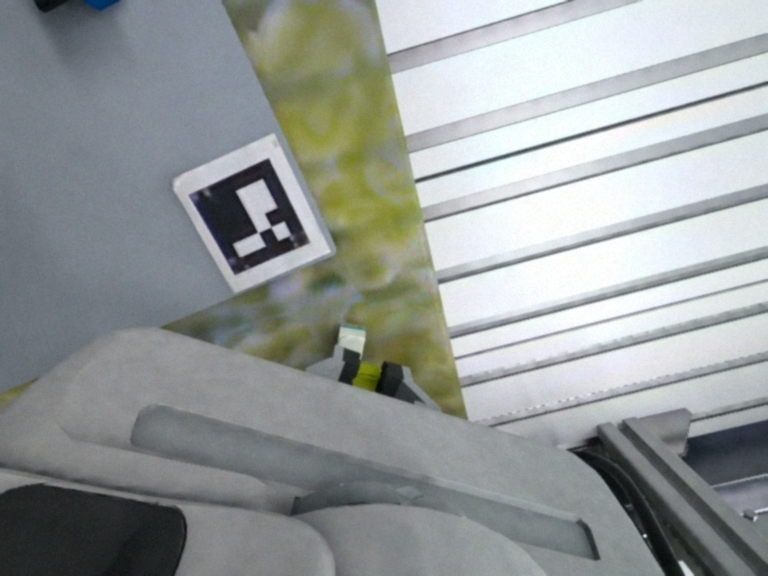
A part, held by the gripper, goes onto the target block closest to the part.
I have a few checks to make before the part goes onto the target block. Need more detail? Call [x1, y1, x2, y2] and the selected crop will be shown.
[300, 310, 410, 420]
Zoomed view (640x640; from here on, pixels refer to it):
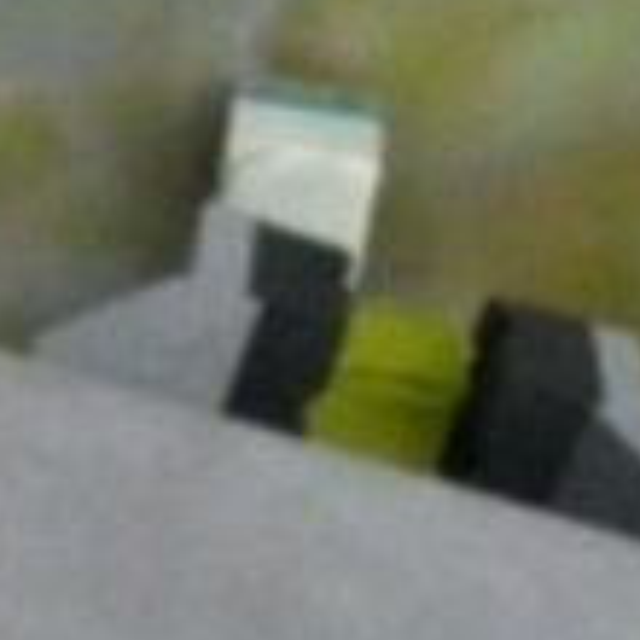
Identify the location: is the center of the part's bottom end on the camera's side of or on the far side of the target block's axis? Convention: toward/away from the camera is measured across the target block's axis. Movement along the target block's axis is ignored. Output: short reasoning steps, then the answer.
Leading end at (369, 384), target block at (283, 259)
Gap along the axis ≈ 16.4 mm
Pushed straight on, it lands at (371, 297)
Its miss has a component of 32.8 px away from the camera
Scale that way ≈ 8.39 px/mm
Offset = 32.8 / 8.39 = 3.9 mm
=> far side
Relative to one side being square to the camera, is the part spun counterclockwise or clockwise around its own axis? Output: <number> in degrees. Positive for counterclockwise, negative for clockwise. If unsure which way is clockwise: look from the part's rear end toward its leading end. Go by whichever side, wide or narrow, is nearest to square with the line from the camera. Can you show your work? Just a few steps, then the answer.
Across its leading end, its midline runs from (289, 370) to (447, 398)
Square to the camera, that would run from (288, 384) to (449, 384)
So it's rolled about 11° clockwise
=> -11
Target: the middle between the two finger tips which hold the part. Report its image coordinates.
(393, 323)
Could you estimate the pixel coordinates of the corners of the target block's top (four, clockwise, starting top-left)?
(235, 157), (366, 178), (330, 358), (202, 338)
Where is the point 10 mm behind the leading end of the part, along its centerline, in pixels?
(368, 443)
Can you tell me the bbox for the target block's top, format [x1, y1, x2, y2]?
[202, 157, 366, 358]
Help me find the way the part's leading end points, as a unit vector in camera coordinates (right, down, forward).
[-0.04, -0.32, 0.95]
